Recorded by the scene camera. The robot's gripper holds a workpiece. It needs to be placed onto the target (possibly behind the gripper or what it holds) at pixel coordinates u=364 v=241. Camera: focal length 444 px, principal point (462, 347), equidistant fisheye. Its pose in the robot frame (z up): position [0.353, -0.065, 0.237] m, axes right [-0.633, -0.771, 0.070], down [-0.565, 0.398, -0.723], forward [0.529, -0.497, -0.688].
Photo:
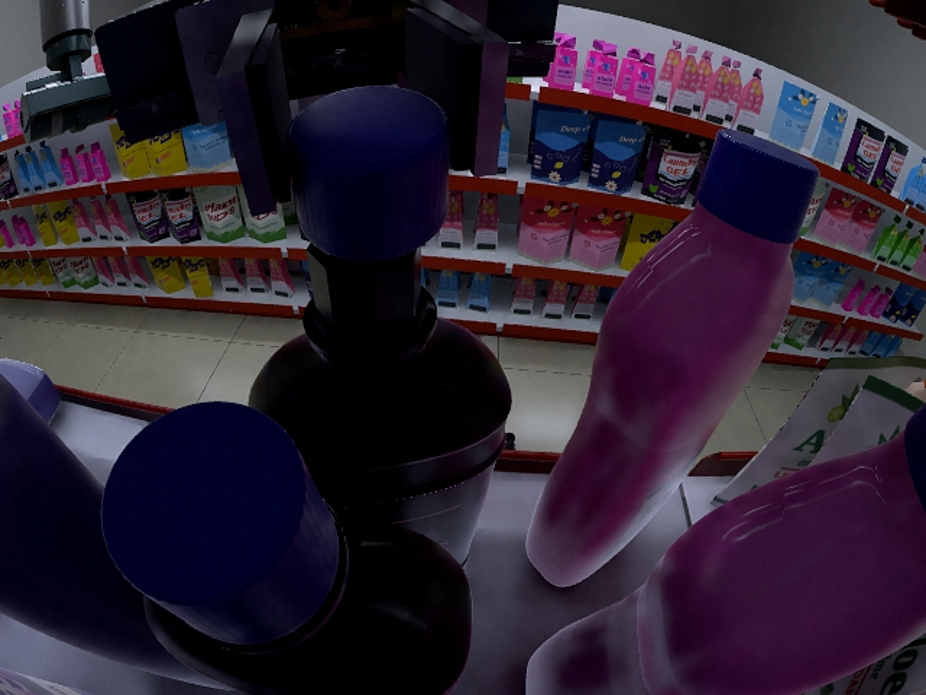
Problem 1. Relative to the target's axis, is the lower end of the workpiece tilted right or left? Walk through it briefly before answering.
Lower end at (373, 205)
10 mm back along its center line: (369, 163)
If it were straight, that would be at (371, 156)
The difference has a component of 2.1 px left
At about 5.67 px/mm, that's 2.1 / 5.67 = 0.4 mm
Its upper end leans asin(0.4 / 10) = 2° that way, so its lower end points right
=> Right
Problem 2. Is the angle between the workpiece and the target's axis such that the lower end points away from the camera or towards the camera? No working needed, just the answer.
Away
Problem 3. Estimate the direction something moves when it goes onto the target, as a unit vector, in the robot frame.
[0.00, 0.00, -1.00]
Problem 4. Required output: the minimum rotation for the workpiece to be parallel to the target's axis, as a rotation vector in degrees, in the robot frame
[10, 14, 0]
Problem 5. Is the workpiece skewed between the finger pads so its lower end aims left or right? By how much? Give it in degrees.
0°
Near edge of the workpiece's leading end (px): (377, 261)
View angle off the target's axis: 60°
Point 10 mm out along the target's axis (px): (361, 195)
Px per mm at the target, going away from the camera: 2.5
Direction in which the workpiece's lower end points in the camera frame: [-0.09, 0.49, 0.87]
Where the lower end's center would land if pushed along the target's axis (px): (374, 238)
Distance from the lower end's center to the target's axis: 2.2 mm
